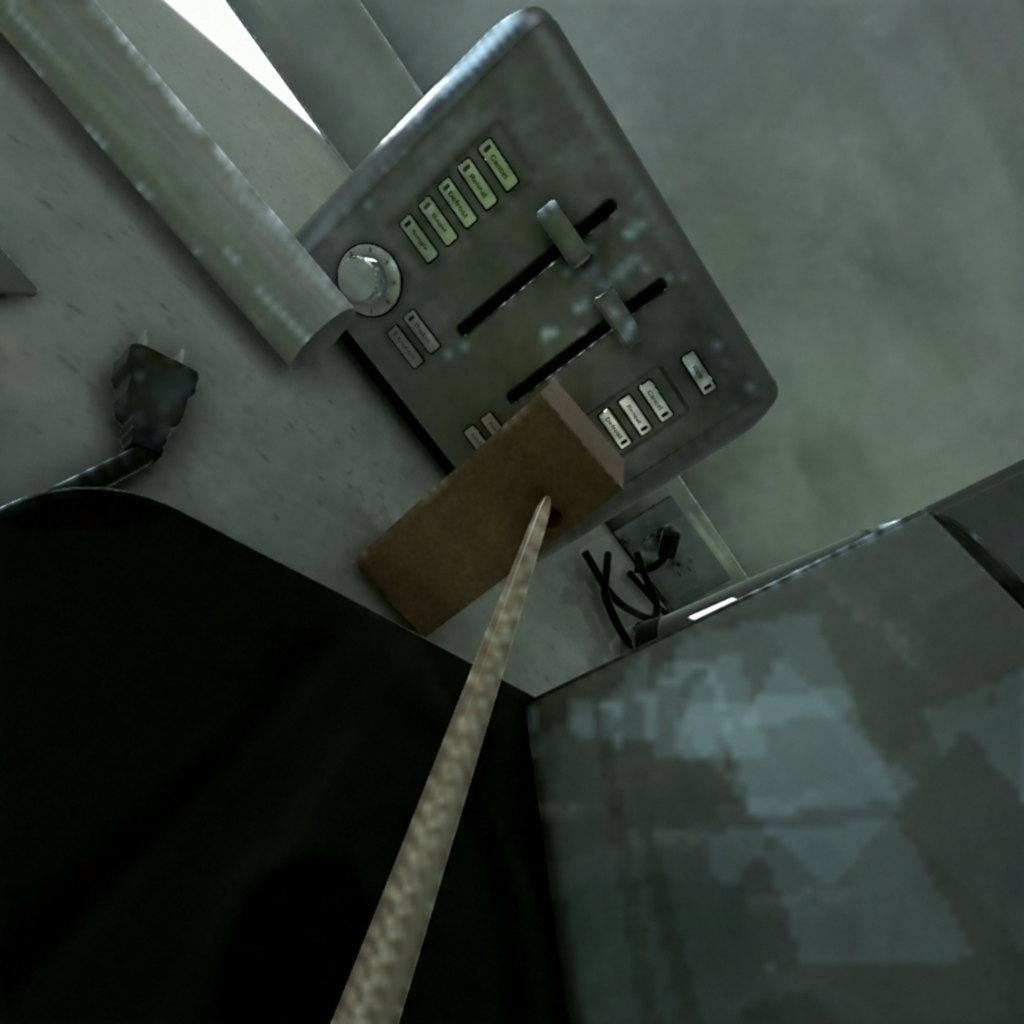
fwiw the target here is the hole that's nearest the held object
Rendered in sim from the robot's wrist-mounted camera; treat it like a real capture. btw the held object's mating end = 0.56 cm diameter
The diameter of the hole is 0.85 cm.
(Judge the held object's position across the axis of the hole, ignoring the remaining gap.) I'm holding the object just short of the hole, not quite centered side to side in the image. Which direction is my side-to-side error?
Leftward.
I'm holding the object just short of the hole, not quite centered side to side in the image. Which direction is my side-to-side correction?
Rightward.
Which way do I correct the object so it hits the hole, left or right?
right
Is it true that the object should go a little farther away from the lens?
Yes
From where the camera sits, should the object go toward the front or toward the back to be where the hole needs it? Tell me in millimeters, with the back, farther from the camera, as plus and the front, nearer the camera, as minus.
+7.5 mm
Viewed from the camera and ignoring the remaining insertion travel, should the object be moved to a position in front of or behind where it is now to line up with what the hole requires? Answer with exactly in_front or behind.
behind
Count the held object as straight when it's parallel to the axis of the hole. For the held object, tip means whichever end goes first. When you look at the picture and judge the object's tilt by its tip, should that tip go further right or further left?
The tip should go further right.
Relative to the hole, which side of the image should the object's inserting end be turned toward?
Right
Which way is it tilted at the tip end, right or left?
left
